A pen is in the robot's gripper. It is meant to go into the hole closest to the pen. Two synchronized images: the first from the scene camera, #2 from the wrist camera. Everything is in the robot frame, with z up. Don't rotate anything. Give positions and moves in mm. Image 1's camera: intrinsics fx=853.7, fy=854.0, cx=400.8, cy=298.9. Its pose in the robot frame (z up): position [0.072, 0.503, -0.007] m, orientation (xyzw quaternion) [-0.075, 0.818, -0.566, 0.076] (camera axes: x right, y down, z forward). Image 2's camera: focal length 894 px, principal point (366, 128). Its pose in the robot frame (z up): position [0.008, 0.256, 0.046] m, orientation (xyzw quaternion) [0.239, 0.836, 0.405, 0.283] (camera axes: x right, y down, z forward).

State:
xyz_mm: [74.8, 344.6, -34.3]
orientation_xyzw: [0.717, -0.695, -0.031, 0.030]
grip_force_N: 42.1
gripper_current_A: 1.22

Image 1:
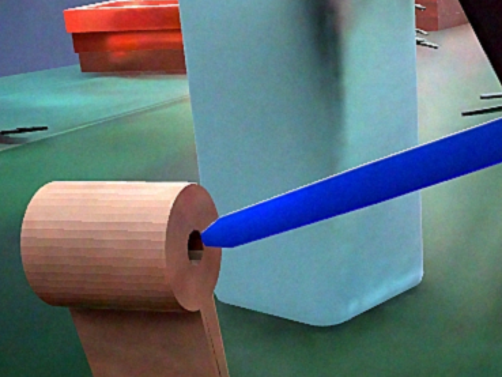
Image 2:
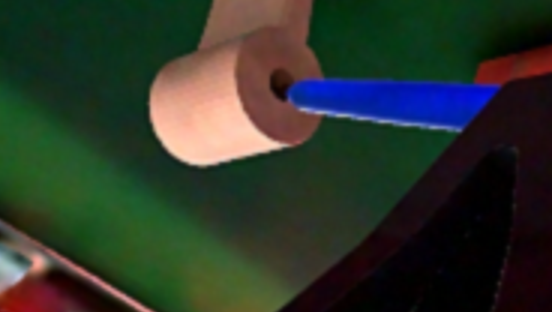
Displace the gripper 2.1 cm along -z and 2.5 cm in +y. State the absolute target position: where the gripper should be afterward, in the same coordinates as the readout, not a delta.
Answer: [74.8, 369.6, -55.3]
